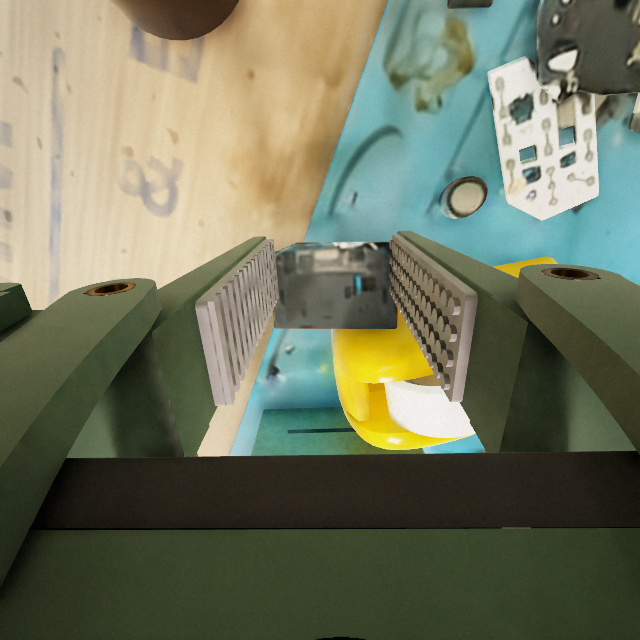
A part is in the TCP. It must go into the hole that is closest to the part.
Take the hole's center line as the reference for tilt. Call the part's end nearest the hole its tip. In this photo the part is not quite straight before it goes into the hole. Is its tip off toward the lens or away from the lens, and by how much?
Toward the lens, 6°
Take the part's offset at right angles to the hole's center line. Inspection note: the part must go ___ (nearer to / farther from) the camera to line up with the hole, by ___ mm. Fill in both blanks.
Farther from, 11.9 mm
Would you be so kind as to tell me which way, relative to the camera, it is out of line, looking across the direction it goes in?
Toward the camera
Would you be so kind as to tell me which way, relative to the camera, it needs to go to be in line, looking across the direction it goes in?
Away from the camera
